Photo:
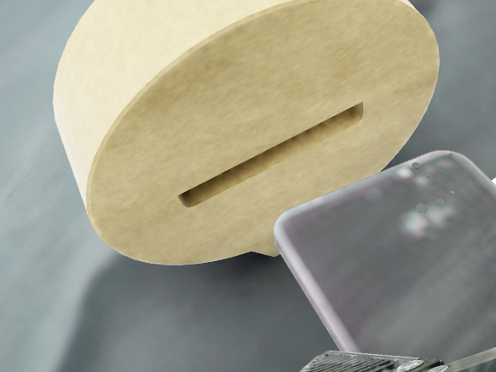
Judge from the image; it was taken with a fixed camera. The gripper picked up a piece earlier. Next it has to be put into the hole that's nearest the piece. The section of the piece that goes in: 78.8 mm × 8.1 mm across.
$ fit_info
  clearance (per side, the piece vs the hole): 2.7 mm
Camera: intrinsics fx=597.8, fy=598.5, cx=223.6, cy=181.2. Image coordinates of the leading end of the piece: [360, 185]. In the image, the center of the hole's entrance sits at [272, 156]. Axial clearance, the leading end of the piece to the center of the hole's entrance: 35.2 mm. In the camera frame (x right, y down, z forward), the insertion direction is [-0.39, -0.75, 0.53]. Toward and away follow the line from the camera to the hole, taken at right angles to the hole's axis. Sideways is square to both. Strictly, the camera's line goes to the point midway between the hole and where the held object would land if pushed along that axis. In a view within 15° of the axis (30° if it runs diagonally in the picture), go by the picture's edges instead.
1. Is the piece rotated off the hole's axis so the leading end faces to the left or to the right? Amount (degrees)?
4 degrees left
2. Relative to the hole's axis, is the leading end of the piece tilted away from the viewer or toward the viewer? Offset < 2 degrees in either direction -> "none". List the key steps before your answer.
Leading end at [360, 185]
50 mm back along its center line: [447, 292]
If it were straight, that would be at [440, 303]
The difference has a component of 4.8 px toward the viewer
At about 0.74 px/mm, that's 4.8 / 0.74 = 6.5 mm
Its tail end leans asin(6.5 / 50) = 7° that way, so its leading end points away from the viewer
Final answer: away
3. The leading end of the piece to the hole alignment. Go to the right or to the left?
left
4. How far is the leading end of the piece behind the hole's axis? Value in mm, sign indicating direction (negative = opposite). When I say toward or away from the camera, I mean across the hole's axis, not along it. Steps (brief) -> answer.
Leading end at [360, 185], hole at [272, 156]
Gap along the axis ≈ 35.2 mm
Pushed straight in, it lands at [315, 118]
Its miss has a component of 9.6 px toward the viewer
Scale that way ≈ 1.32 px/mm
Offset = 9.6 / 1.32 = 7.3 mm
Final answer: -7.3
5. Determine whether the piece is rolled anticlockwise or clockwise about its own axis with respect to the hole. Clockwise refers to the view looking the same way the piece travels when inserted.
clockwise
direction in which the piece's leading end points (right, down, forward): [-0.39, -0.66, 0.64]
